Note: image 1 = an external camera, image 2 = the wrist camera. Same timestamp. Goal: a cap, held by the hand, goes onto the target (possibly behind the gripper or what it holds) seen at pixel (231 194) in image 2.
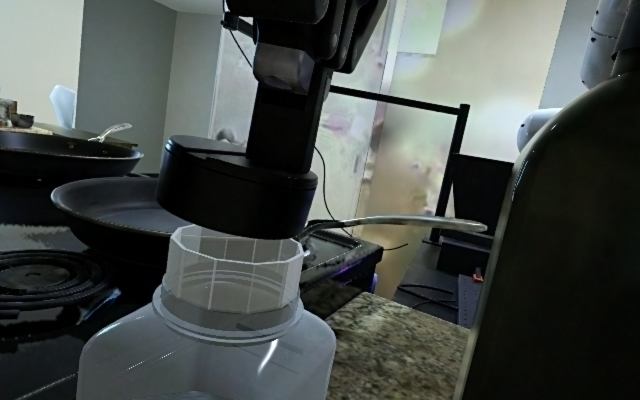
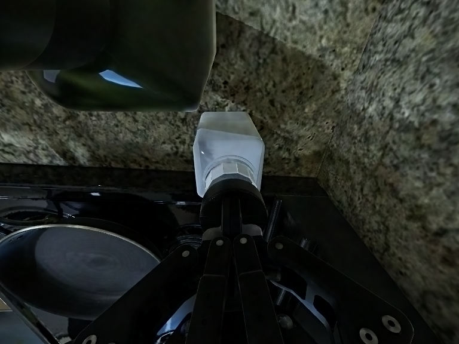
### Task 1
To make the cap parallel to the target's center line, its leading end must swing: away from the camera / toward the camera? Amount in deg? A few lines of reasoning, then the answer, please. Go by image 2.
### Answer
If it were straight, the cap would be seen about 41° from end-on
It's seen about 34° from end-on
Its rear end leans 41 - 34 = 7° toward the camera, so its leading end points away from the camera
Answer: 7° toward
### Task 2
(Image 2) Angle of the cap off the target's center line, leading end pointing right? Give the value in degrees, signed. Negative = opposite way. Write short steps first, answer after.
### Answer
Leading end at x=232, y=205
10 mm back along its center line: x=233, y=212
If it were straight, that would be at x=233, y=213
The difference has a component of 0.1 px left
At about 1.17 px/mm, that's 0.1 / 1.17 = 0.1 mm
Its rear end leans asin(0.1 / 10) = 1° that way, so its leading end points right
Answer: 1
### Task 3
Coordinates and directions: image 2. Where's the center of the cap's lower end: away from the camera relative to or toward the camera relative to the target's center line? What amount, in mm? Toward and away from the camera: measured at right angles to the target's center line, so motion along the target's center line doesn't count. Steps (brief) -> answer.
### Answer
Image 2: leading end at x=232, y=205, target at x=231, y=194
Image 1: leading end at x=232, y=211, target at x=240, y=240
Let g be the gap along the axis, d the offset away from image 2's camera, and s the offset to the right in image 2
s ≈ -0.1 mm
In image 2 it looks 10.2 mm out along the axis: 0.61 g + 0.79 d = 10.2
In image 1 it looks 10.5 mm out along the axis: 0.96 g + 0.13 d - 0.26 s = 10.5
Solving: g = 10.2 mm, d = 5.0 mm
Answer: 5.0 mm away
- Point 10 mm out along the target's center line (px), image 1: x=244, y=214
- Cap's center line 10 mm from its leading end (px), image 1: x=239, y=185
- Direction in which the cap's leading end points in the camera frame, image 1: [-0.28, 0.94, 0.18]
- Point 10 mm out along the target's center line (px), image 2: x=232, y=200
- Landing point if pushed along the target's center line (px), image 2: x=231, y=198
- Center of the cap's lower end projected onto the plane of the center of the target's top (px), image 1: x=228, y=237
